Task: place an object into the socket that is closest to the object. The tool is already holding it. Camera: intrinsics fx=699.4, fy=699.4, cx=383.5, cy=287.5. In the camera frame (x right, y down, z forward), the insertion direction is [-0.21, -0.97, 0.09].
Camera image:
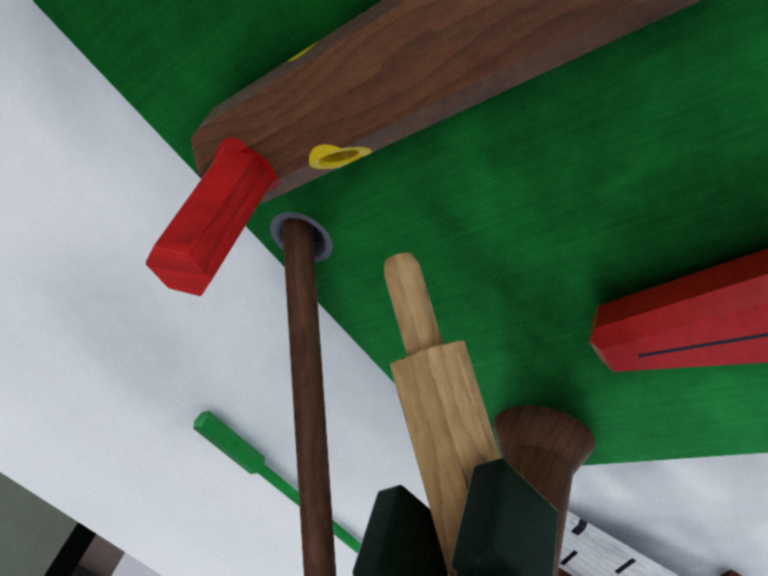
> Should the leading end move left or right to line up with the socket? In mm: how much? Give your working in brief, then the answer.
Leading end at (398, 257), socket at (340, 157)
Gap along the axis ≈ 24.1 mm
Pushed straight in, it lands at (374, 150)
Its miss has a component of 35.0 px right
Scale that way ≈ 4.55 px/mm
Offset = 35.0 / 4.55 = 7.7 mm
Answer: 7.7 mm left
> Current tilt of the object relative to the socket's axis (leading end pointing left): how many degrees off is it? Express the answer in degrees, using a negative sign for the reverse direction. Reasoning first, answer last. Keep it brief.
Leading end at (398, 257)
30 mm back along its center line: (437, 391)
If it were straight, that would be at (428, 393)
The difference has a component of 9.0 px right
At about 4.77 px/mm, that's 9.0 / 4.77 = 1.9 mm
Its rear end leans asin(1.9 / 30) = 4° that way, so its leading end points left
Answer: +4
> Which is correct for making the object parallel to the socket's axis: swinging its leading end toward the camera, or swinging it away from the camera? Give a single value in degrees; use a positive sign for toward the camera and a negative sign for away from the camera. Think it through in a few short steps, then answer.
If it were straight, the object would be seen about 83° from end-on
It's seen about 73° from end-on
Its rear end leans 83 - 73 = 10° toward the camera, so its leading end points away from the camera
Answer: +10
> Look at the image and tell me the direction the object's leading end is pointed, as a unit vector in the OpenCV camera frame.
[-0.27, -0.93, 0.25]
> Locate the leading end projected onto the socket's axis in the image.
(363, 264)
